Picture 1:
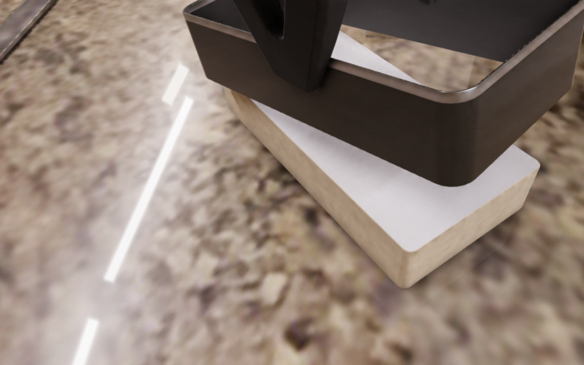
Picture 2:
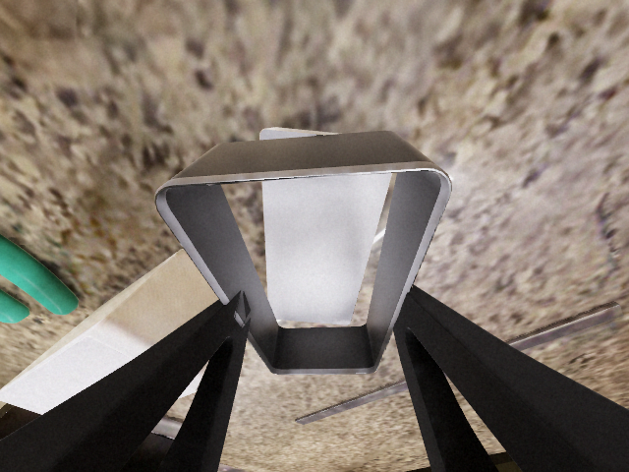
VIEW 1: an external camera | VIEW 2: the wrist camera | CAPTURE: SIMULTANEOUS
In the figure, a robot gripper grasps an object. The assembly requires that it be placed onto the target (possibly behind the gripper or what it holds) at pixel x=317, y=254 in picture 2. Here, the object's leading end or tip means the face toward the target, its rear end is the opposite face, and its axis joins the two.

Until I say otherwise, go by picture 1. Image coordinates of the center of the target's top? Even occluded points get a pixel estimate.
(357, 108)
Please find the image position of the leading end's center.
(358, 77)
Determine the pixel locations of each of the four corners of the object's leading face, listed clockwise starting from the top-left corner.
(199, 75), (306, 15), (581, 79), (459, 195)
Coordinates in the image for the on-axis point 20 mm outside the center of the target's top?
(358, 55)
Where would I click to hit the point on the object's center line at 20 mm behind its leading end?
(350, 13)
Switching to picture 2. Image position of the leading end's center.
(316, 271)
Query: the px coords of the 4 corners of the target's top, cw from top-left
(258, 126), (403, 140), (350, 326), (267, 319)
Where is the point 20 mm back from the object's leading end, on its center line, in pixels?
(316, 316)
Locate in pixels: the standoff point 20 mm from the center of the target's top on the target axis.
(316, 284)
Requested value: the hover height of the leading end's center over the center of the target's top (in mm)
12.4 mm
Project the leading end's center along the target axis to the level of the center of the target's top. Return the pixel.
(316, 254)
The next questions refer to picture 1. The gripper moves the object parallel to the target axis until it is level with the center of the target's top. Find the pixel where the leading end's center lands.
(357, 109)
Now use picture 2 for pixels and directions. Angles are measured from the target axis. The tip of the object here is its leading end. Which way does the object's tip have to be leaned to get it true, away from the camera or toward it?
Away
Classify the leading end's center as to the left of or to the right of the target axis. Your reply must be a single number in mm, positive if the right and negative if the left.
-0.1
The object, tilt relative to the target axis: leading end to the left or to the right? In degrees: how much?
Left, 1°
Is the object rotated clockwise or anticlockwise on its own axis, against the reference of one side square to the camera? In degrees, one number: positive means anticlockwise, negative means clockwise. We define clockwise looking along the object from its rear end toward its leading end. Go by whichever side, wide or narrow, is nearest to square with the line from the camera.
+4
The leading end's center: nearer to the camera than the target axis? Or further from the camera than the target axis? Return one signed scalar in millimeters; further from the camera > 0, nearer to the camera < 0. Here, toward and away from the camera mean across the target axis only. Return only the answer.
-0.2
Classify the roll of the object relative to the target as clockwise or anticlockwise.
Anticlockwise
